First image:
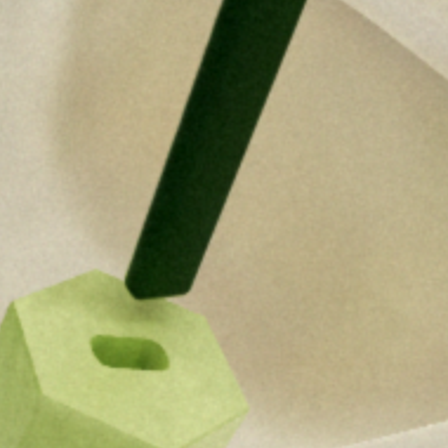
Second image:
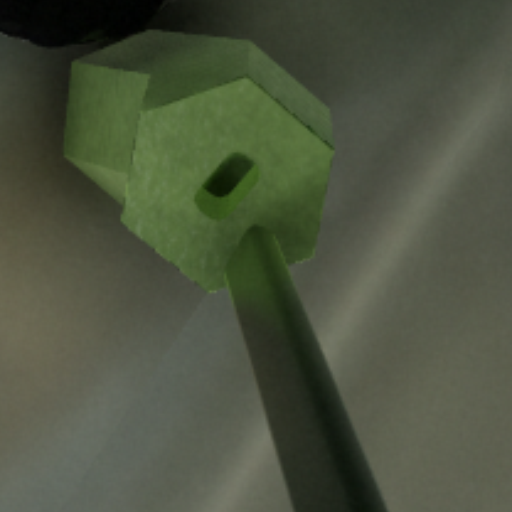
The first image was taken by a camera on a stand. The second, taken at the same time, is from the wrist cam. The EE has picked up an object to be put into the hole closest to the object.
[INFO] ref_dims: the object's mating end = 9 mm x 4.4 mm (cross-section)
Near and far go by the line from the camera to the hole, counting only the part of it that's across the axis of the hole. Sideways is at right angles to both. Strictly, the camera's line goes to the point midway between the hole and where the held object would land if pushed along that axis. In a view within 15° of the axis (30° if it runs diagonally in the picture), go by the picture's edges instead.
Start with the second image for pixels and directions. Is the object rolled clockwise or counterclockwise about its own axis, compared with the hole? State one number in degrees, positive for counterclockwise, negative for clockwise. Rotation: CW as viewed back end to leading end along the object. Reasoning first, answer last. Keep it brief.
Across its leading end, its midline runs from [232, 281] to [264, 225]
Matched to the hole, that would run from [227, 278] to [269, 229]
So it's rolled about 11° counterclockwise
So: +11

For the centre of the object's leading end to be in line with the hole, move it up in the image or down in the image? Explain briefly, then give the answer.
Leading end at [248, 253], hole at [227, 186]
Gap along the axis ≈ 3.2 mm
Pushed straight in, it lands at [249, 248]
Its miss has a component of 61.8 px down in the image
Scale that way ≈ 7.06 px/mm
Offset = 61.8 / 7.06 = 8.8 mm
So: up

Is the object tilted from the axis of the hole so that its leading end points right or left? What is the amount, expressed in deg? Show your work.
Leading end at [248, 253]
50 mm back along its center line: [282, 351]
If it were straight, that would be at [243, 361]
The difference has a component of 39.5 px right
At about 8.67 px/mm, that's 39.5 / 8.67 = 4.6 mm
Its back end leans asin(4.6 / 50) = 5° that way, so its leading end points left
So: left, 5°

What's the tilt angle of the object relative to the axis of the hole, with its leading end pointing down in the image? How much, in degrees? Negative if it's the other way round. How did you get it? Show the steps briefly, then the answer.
Leading end at [248, 253]
50 mm back along its center line: [282, 351]
If it were straight, that would be at [243, 361]
The difference has a component of 8.6 px up in the image
At about 8.26 px/mm, that's 8.6 / 8.26 = 1.0 mm
Its back end leans asin(1.0 / 50) = 1° that way, so its leading end points down in the image
So: +1

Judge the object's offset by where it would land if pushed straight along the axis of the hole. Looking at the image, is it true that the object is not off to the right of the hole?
No

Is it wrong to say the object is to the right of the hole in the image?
No
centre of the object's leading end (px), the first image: [155, 292]
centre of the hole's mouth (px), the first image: [130, 352]
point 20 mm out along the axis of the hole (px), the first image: [196, 225]
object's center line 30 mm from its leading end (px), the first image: [234, 80]
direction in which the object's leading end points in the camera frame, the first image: [-0.20, 0.79, 0.58]
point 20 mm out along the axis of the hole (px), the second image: [223, 220]
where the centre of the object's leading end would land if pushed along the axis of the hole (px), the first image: [145, 311]

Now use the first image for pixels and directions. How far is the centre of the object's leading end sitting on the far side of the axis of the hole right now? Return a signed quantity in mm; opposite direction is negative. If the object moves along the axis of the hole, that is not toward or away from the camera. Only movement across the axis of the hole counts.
+9.1

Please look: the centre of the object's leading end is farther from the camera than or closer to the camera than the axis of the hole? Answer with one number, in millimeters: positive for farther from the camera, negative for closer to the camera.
+9.1
